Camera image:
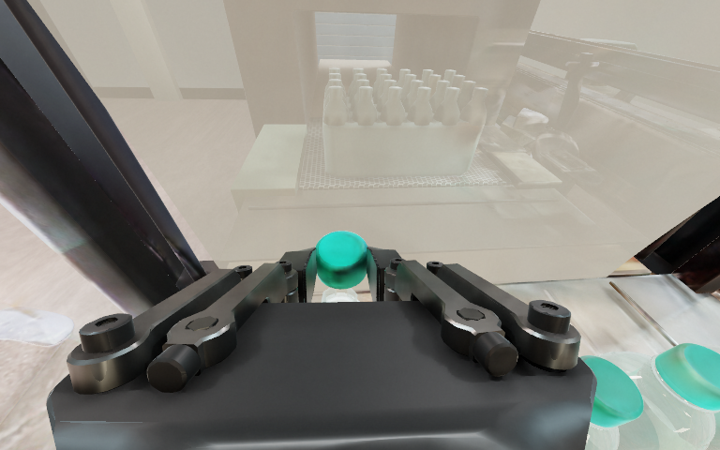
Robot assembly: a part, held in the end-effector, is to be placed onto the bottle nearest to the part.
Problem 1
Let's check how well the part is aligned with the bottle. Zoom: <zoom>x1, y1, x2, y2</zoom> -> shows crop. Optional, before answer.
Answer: <zoom>300, 220, 400, 320</zoom>
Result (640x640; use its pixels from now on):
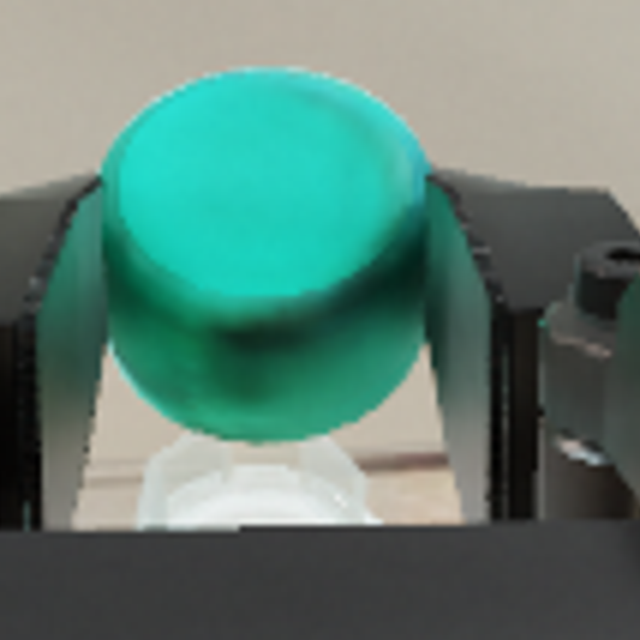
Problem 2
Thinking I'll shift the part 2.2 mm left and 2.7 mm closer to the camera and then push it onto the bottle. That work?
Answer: Yes. It's already straight, so go ahead.
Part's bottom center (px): x=267, y=305
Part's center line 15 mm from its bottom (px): x=266, y=199
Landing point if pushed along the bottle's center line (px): x=271, y=484
